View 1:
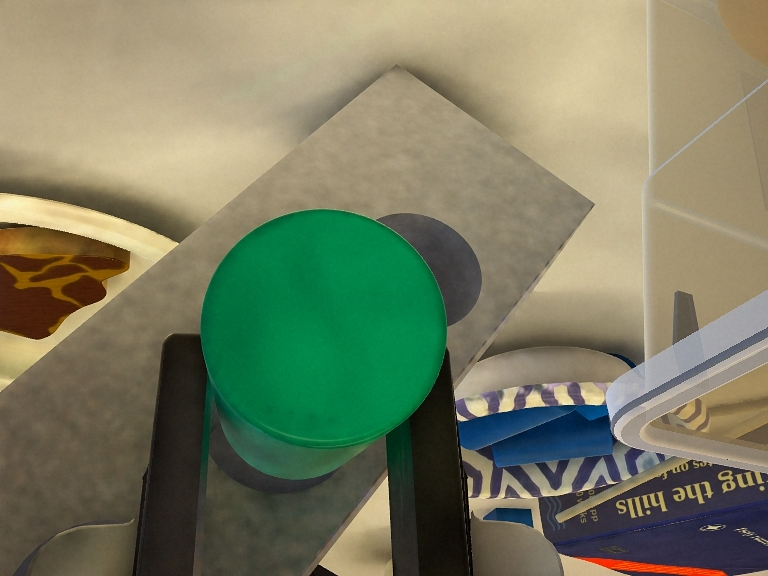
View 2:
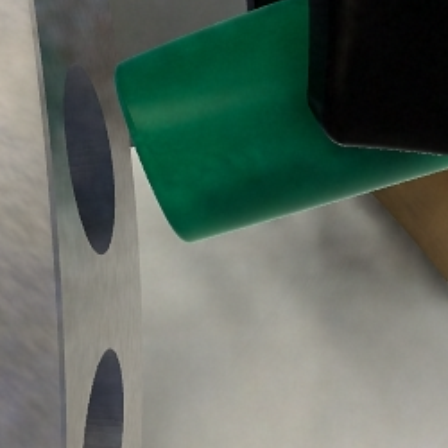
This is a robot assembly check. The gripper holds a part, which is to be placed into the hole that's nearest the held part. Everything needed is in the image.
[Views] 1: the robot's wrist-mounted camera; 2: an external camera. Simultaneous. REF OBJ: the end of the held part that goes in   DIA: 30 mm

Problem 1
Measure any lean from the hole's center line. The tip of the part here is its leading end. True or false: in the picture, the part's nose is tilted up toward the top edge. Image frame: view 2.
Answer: False

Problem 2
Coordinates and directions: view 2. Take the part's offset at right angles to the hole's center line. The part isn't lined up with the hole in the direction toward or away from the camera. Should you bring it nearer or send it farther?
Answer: Farther

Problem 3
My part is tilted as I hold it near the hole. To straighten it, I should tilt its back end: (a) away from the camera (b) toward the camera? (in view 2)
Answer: a
